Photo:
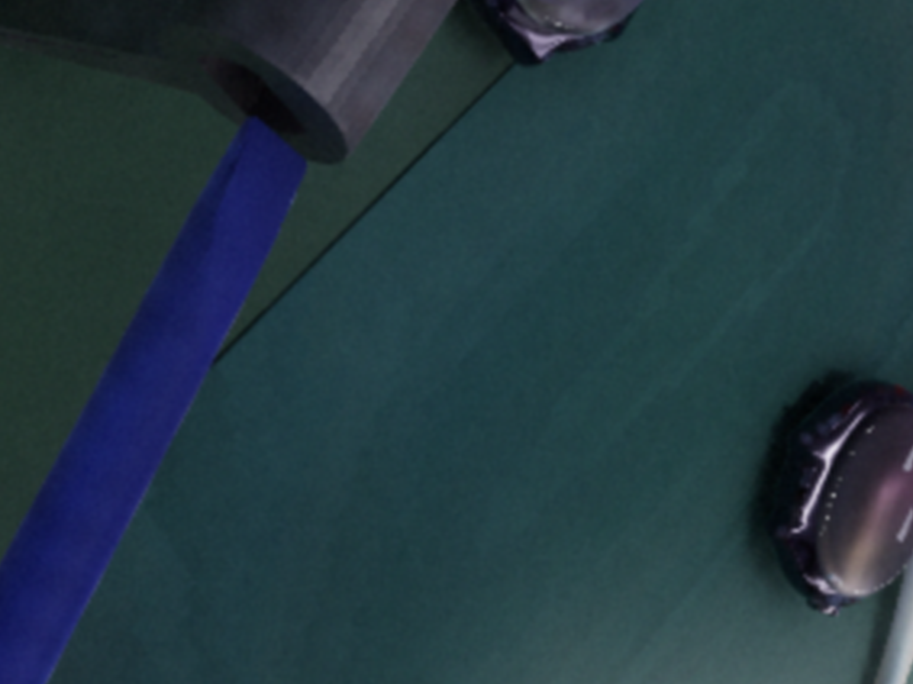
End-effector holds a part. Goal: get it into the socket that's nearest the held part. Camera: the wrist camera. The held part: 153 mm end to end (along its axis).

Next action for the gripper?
Swing the part's rear end 6 degrees left and 6 degrees farther from the camera, pivoting on its leading end. Shift the part 5 mm left and 3 mm farther from the camera. Then slide it straight in.

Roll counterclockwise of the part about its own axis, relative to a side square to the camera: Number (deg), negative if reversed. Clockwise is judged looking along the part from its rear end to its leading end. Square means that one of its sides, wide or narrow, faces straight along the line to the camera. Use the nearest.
-33
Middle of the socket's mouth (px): (251, 95)
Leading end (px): (279, 138)
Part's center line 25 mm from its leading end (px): (160, 363)
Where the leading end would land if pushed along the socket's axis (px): (295, 115)
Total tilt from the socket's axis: 8 degrees
